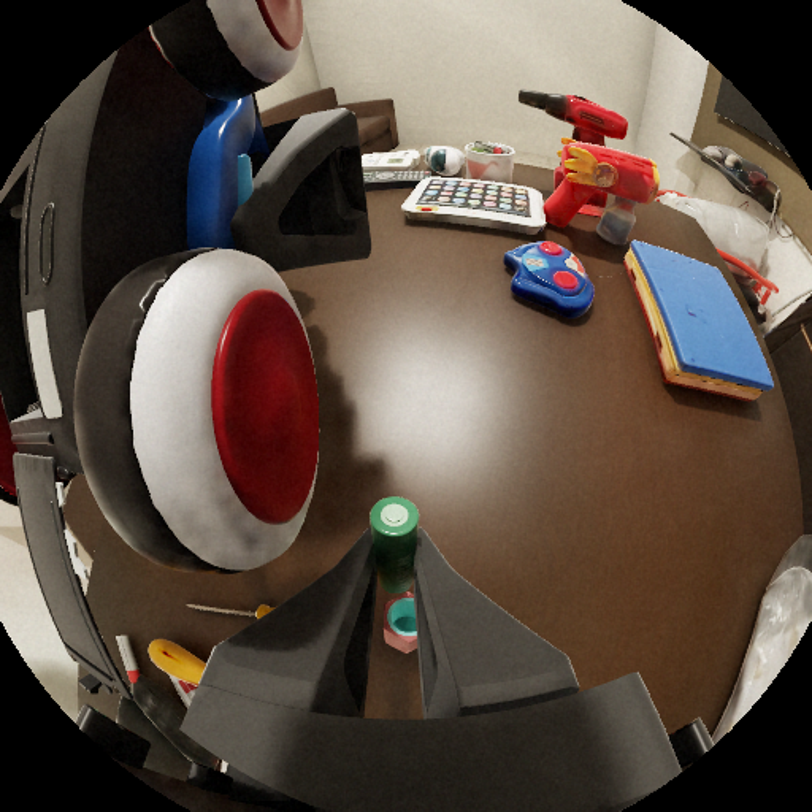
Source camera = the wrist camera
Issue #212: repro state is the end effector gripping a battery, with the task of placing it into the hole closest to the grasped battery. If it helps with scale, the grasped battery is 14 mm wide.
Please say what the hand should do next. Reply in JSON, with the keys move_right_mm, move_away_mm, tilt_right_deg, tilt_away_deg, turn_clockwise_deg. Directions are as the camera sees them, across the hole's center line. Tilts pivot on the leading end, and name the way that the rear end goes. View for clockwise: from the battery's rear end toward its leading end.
{"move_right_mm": 6.9, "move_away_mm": -8.3, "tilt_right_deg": 1, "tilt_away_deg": 0, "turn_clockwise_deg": 0}
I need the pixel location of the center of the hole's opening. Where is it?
(408, 616)
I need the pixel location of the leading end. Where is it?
(395, 578)
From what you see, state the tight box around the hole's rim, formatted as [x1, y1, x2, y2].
[391, 601, 426, 632]
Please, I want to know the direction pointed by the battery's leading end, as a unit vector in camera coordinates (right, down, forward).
[-0.02, 0.80, 0.60]
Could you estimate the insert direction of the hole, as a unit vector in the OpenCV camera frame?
[-0.03, 0.80, 0.60]
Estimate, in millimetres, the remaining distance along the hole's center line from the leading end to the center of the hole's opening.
Can't tell exactly from this far: roughly 25 to 42 mm. A closer look would settle it.
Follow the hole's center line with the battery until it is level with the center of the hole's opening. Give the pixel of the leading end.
(395, 600)
